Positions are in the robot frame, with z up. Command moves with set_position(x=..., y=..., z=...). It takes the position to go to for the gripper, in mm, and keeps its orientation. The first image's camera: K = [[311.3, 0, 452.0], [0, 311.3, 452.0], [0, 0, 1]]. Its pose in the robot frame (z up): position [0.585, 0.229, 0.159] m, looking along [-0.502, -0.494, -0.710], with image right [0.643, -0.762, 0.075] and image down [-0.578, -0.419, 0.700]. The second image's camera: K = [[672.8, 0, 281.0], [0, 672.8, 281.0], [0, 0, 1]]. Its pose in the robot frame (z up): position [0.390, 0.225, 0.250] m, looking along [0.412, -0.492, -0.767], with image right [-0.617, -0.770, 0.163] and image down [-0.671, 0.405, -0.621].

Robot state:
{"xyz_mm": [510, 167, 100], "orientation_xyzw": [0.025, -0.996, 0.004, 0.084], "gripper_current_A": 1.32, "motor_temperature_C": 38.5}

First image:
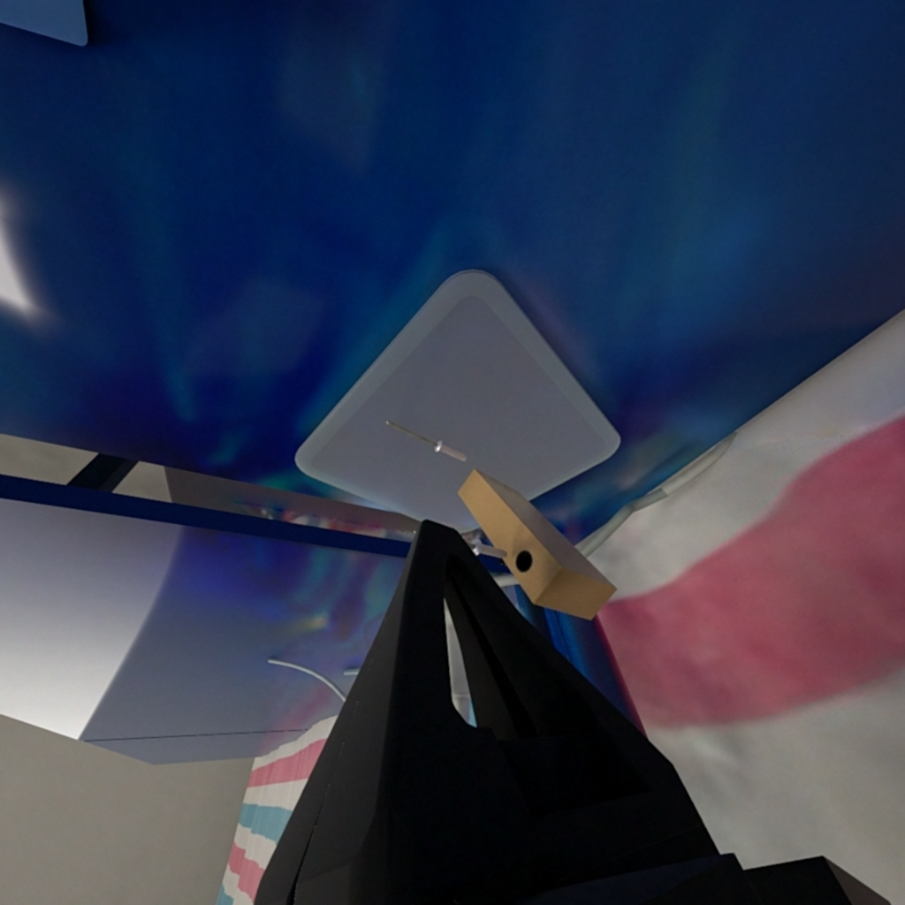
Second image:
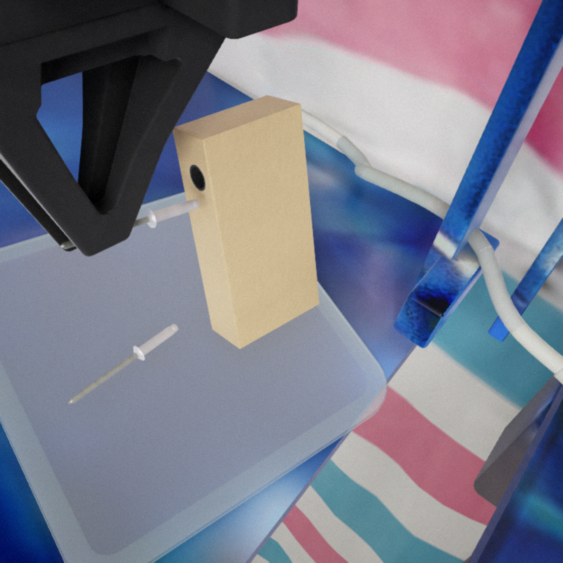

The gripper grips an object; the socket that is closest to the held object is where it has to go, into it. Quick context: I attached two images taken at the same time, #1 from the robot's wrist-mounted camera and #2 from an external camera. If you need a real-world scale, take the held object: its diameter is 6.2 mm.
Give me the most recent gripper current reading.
1.32 A
